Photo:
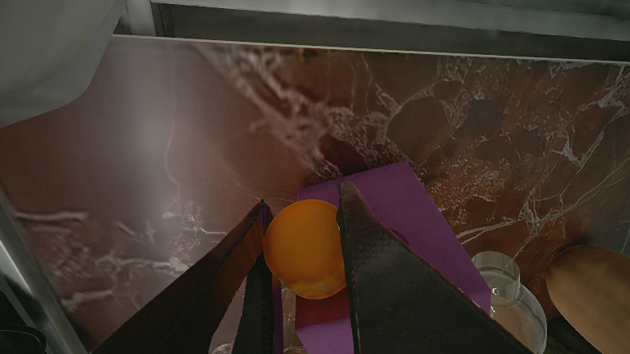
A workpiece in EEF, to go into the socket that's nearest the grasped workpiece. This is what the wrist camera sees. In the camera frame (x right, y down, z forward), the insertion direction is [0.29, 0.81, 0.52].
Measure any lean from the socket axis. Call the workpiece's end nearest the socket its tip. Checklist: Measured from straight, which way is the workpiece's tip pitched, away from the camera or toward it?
The tip is pitched 19° away from the camera.
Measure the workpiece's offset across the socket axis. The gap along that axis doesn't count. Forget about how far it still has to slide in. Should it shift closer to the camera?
No
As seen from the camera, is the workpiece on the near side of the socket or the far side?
near
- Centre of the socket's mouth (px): (369, 254)
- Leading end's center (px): (317, 256)
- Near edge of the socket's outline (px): (384, 287)
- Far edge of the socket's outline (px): (357, 228)
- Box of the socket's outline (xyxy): [330, 225, 411, 290]
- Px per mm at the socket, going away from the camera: 2.0
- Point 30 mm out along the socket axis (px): (352, 194)
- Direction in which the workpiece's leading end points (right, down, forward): [0.26, 0.58, 0.77]
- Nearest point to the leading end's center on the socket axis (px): (364, 237)
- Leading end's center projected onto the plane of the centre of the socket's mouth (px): (324, 272)
